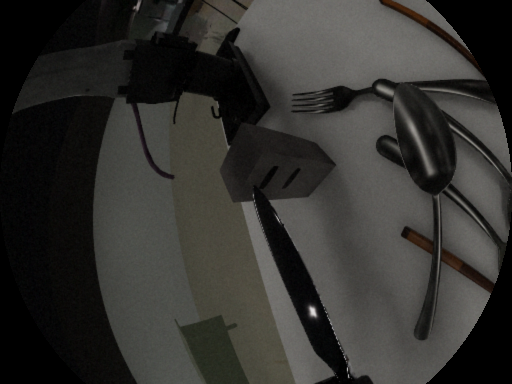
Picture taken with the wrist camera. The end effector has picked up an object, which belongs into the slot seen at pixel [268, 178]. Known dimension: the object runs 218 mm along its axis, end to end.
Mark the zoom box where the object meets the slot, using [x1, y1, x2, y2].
[180, 150, 310, 280]
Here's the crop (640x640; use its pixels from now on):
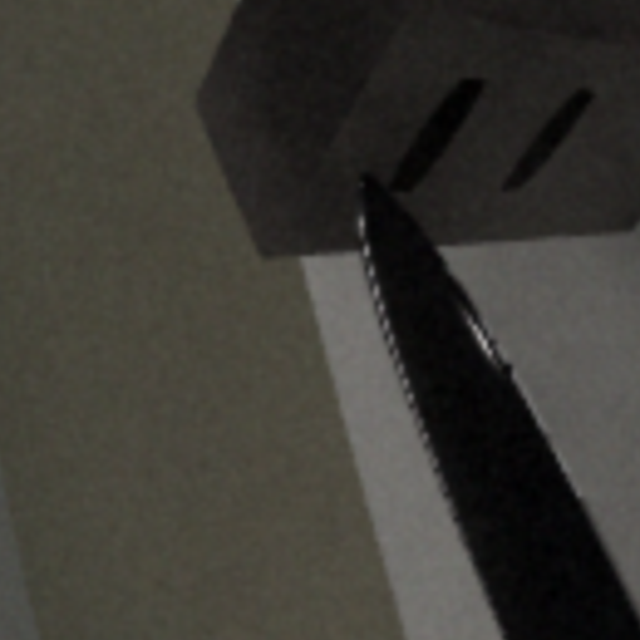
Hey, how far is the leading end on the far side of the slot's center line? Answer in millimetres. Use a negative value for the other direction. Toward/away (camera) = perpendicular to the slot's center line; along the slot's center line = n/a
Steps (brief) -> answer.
Leading end at x=360, y=180, slot at x=434, y=138
Gap along the axis ≈ 5.2 mm
Pushed straight in, it lands at x=343, y=150
Its miss has a component of 35.9 px nearer to the camera
Scale that way ≈ 4.37 px/mm
Offset = 35.9 / 4.37 = 8.2 mm
Final answer: -8.2
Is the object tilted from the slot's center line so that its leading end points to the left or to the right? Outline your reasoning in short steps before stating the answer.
Leading end at x=360, y=180
50 mm back along its center line: x=541, y=564
If it were straight, that would be at x=566, y=555
The difference has a component of 23.2 px to the left
At about 10.3 px/mm, that's 23.2 / 10.3 = 2.3 mm
Its tail end leans asin(2.3 / 50) = 3° that way, so its leading end points to the right
Final answer: Right
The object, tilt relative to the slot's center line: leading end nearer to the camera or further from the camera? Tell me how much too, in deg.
4 degrees further
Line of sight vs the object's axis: 53 degrees
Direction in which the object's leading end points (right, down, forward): [-0.35, -0.74, 0.57]
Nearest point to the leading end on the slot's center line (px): x=452, y=166
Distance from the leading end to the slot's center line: 13.6 mm
